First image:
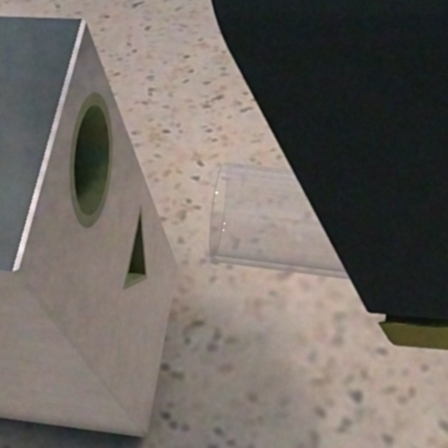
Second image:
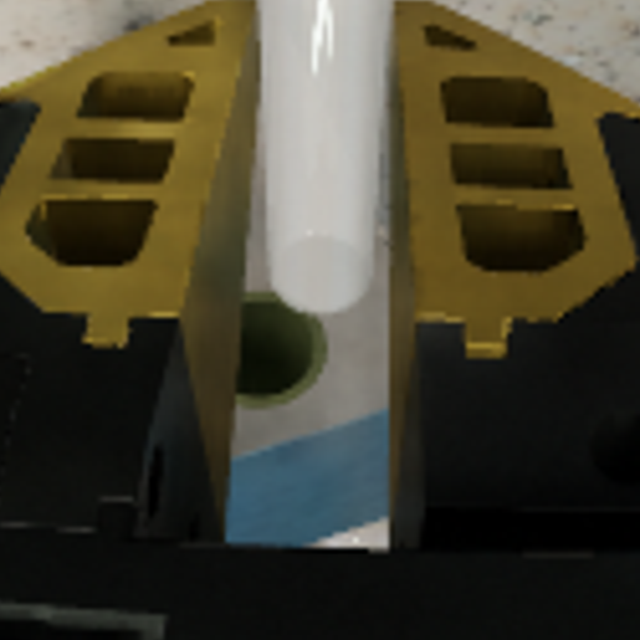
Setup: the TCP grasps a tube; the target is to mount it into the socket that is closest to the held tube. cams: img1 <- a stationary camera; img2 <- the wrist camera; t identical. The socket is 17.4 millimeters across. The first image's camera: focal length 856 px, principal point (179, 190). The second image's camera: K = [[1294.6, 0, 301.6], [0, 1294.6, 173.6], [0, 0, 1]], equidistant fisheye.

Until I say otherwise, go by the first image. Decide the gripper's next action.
Tilt the tube's back end 2 degrees toward the top of the picture and 2 degrees toward the viewer, pivoting on its leading end. Shift the tube 0.0063 m toward the top of the picture and 0.0070 m away from the viewer. Then push it straight in.
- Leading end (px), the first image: (217, 211)
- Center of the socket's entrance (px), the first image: (92, 160)
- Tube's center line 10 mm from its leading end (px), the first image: (287, 220)
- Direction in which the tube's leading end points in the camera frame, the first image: [-0.98, -0.11, 0.18]
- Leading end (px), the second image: (320, 273)
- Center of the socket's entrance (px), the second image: (259, 347)
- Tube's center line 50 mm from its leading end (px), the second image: (323, 10)
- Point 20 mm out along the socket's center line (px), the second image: (254, 278)
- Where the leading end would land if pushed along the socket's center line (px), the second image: (319, 348)
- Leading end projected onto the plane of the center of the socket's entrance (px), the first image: (75, 200)
